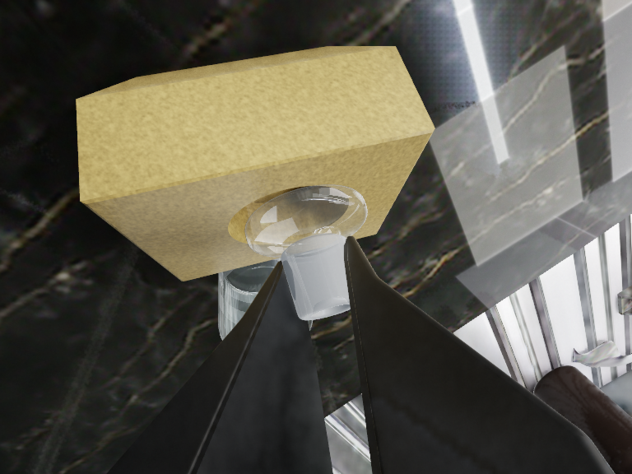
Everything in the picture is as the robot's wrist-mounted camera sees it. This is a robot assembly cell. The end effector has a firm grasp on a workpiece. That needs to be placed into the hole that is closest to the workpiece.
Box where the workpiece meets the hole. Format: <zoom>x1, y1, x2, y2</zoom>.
<zoom>180, 110, 420, 350</zoom>
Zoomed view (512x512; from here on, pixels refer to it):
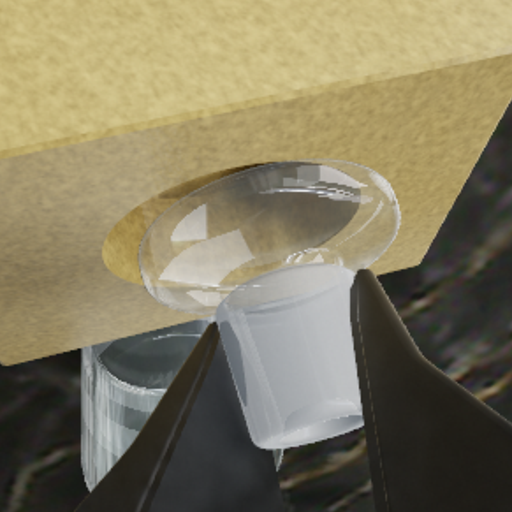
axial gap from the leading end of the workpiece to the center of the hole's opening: 2.1 mm
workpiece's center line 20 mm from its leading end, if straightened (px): (303, 355)

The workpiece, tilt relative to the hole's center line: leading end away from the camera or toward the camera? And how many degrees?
1.4° away

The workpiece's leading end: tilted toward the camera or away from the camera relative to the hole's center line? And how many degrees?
1.4° away
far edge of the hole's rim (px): (249, 276)
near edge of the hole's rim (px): (215, 172)

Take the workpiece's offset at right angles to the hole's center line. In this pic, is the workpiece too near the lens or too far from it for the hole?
Too near

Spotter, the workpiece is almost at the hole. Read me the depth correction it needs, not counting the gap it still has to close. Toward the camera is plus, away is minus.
-4.0 mm
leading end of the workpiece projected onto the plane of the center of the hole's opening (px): (262, 213)
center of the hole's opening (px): (235, 232)
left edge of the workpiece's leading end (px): (140, 260)
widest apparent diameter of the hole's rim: 265 px
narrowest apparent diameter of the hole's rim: 109 px
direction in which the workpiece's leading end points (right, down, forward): [-0.26, -0.89, 0.36]
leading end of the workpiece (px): (266, 226)
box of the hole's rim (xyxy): [102, 161, 360, 287]
